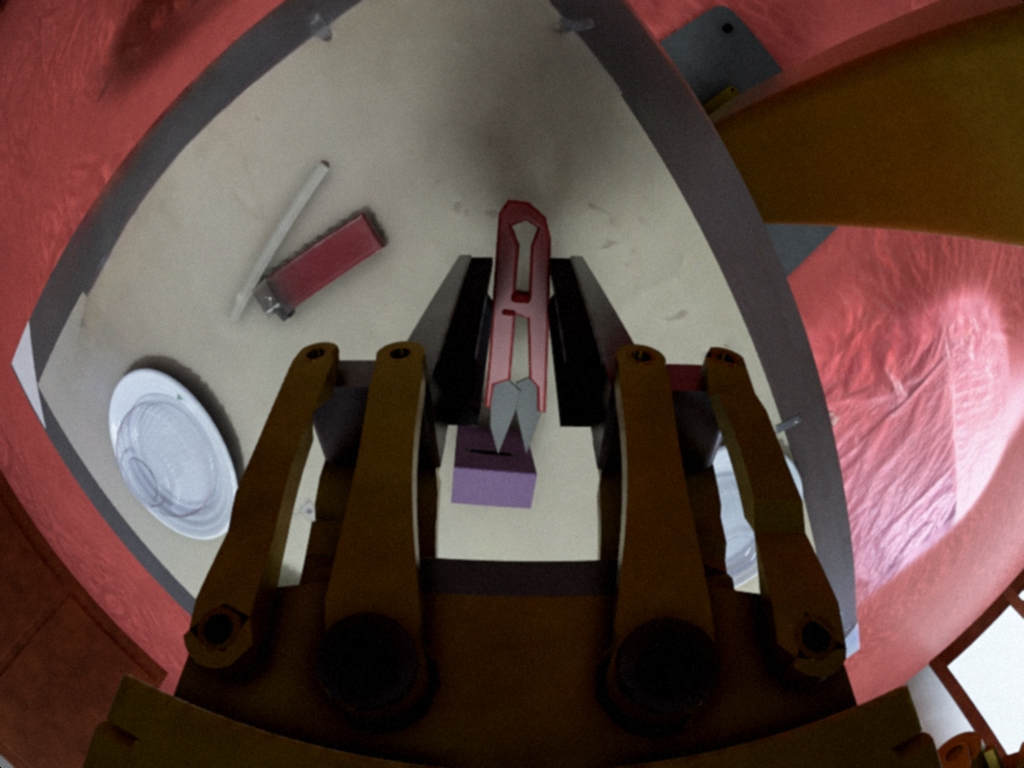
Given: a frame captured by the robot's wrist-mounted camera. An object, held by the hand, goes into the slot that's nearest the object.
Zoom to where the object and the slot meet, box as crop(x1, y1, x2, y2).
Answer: crop(360, 240, 670, 550)
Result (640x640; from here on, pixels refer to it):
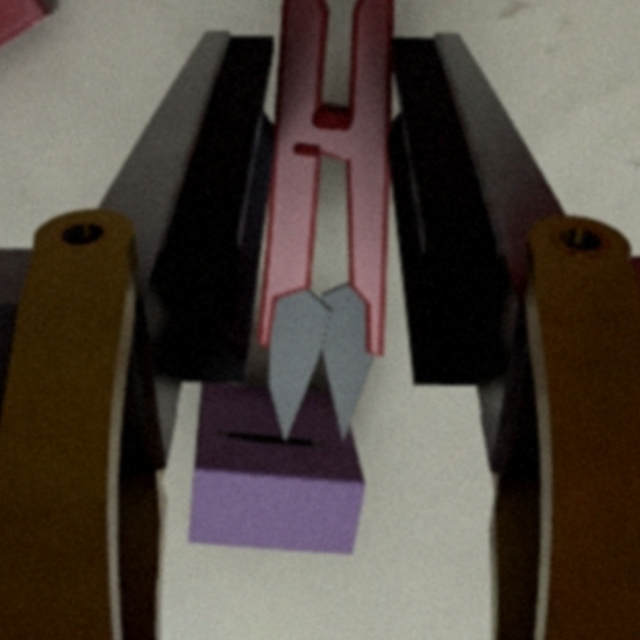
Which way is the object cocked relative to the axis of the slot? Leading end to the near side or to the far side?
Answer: far side
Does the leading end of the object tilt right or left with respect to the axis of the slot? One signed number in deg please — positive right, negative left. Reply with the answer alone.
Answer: +4
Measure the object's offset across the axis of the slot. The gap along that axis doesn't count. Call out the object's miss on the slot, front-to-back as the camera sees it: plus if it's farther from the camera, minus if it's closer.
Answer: -21.7 mm
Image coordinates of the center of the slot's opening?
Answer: (271, 439)
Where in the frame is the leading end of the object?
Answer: (313, 441)
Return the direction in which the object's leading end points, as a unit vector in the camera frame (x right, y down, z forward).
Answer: [-0.05, 0.89, 0.46]
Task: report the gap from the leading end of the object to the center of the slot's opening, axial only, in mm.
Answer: 12.5
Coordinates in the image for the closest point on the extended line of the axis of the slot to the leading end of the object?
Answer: (277, 392)
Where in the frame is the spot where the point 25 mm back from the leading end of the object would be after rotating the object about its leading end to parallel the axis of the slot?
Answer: (330, 331)
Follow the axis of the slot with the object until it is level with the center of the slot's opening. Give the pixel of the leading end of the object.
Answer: (306, 492)
